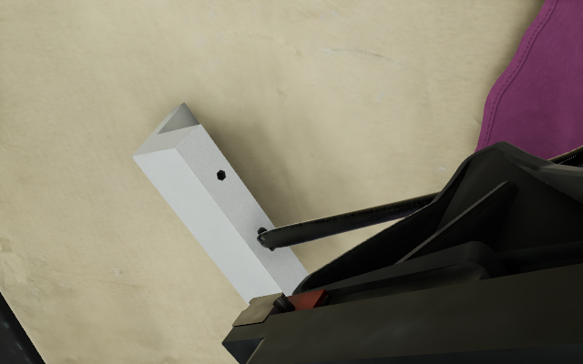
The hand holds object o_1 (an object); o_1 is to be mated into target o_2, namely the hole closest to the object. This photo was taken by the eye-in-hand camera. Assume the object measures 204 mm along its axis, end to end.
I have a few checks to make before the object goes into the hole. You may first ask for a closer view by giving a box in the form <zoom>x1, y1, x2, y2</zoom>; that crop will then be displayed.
<zoom>220, 190, 330, 300</zoom>
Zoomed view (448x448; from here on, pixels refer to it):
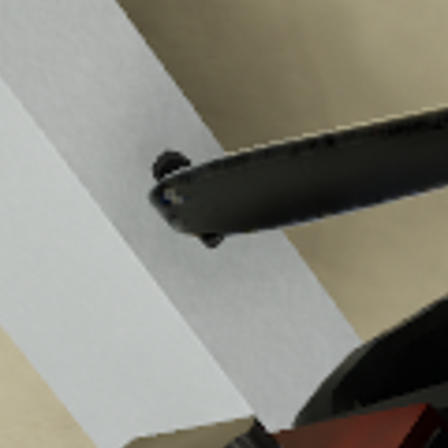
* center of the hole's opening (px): [193, 196]
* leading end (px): [158, 212]
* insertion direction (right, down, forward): [-0.62, 0.05, 0.79]
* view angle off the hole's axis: 36°
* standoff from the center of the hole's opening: 4.3 mm
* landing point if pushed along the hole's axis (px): [133, 211]
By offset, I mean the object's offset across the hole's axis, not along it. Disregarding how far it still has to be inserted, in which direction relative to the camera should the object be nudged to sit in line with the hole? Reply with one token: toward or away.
away
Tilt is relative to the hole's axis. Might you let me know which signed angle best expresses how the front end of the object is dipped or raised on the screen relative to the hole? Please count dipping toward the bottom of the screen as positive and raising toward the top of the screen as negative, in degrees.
+9°
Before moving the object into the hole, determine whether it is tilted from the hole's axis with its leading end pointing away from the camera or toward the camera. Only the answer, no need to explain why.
away
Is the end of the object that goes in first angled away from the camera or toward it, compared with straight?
away
